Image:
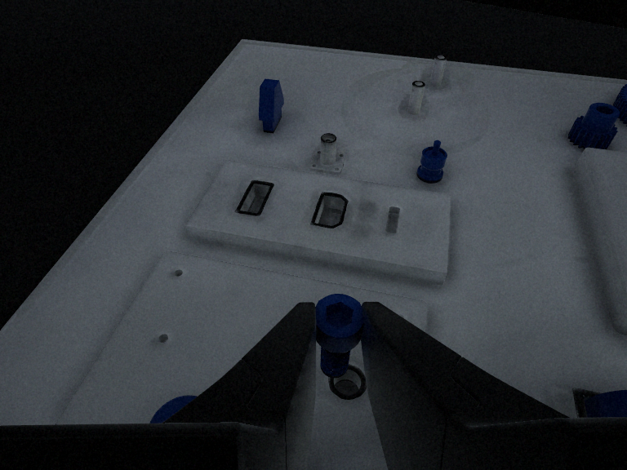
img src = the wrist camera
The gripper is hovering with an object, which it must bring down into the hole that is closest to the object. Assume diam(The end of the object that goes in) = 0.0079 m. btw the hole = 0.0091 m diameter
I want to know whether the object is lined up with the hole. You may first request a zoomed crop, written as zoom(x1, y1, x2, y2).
zoom(230, 300, 400, 470)
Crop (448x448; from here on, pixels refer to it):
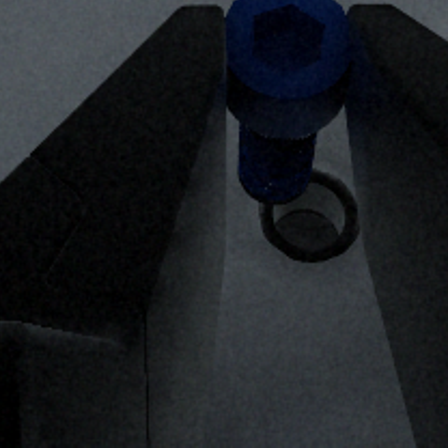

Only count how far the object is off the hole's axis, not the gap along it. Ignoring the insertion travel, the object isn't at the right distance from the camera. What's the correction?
Move it farther from the camera.

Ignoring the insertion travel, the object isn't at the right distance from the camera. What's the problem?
It's too close to the camera.

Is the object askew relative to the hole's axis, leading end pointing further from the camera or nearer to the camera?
further

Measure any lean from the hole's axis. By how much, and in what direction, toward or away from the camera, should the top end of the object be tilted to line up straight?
2° away from the camera
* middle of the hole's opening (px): (308, 213)
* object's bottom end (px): (274, 171)
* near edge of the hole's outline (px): (305, 249)
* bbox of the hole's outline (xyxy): [273, 180, 345, 249]
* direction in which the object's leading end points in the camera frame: [-0.01, 0.66, 0.75]
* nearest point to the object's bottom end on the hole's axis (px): (320, 120)
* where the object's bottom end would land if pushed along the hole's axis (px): (267, 261)
